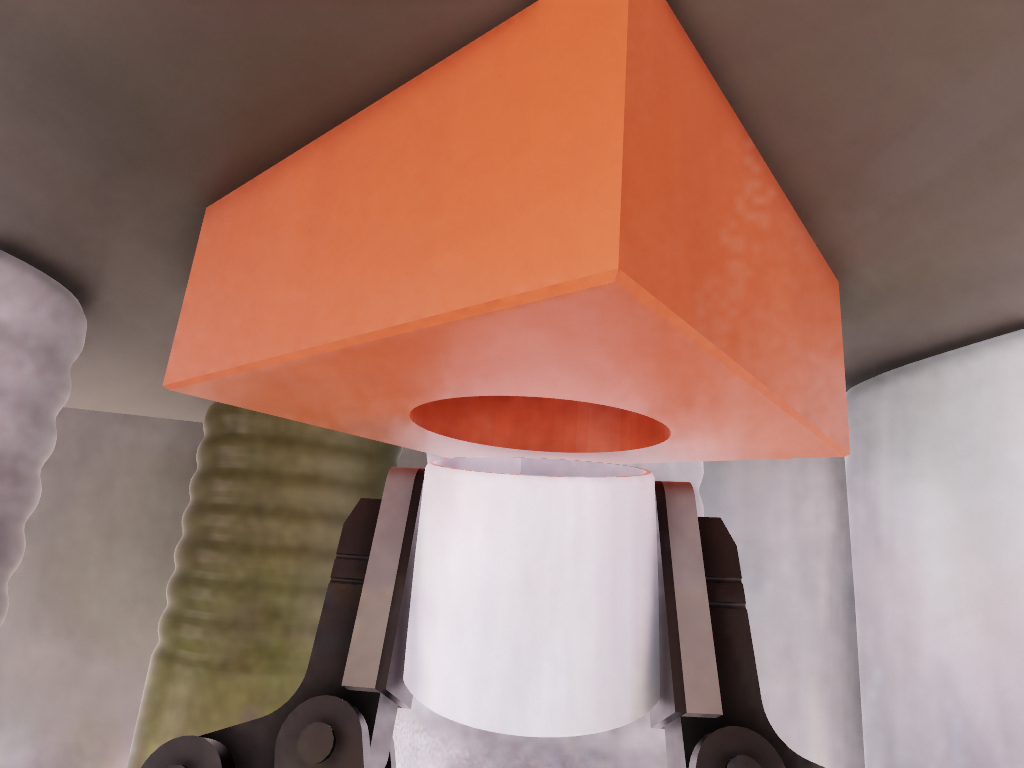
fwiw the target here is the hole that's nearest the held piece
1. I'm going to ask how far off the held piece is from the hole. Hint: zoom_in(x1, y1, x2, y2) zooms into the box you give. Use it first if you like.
zoom_in(290, 298, 760, 768)
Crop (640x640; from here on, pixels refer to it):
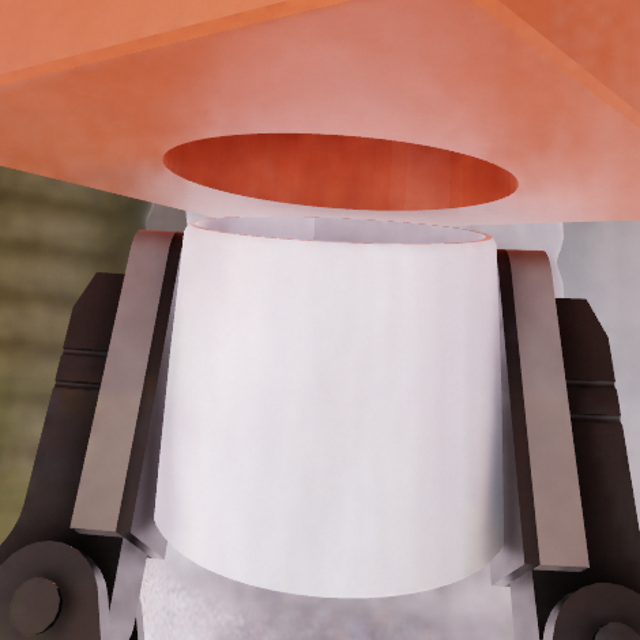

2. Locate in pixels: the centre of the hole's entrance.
(337, 179)

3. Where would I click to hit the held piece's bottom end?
(338, 227)

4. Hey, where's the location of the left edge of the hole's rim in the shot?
(164, 166)

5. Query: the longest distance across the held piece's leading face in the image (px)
312

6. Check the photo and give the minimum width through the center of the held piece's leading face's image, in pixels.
26

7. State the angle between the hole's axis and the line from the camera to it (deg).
78

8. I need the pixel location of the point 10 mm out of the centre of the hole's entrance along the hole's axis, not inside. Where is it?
(332, 258)

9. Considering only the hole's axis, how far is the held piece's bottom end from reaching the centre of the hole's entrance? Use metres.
0.006 m

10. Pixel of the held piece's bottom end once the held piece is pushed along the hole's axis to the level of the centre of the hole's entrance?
(341, 185)

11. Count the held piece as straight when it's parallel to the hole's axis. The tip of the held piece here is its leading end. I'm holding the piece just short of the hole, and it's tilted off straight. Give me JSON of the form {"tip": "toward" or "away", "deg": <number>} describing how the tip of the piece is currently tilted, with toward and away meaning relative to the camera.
{"tip": "toward", "deg": 13}

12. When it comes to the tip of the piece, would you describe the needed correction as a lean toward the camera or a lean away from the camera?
Away

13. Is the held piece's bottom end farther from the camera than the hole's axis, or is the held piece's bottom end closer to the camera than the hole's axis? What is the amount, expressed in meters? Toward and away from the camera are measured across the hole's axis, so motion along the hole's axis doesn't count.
0.004 m farther

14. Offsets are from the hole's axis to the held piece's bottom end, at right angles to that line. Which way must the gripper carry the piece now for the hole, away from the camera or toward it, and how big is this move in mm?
Toward the camera, 4 mm.

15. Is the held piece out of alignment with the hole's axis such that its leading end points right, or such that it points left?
Left

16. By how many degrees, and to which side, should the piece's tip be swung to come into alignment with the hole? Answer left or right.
2 degrees, right
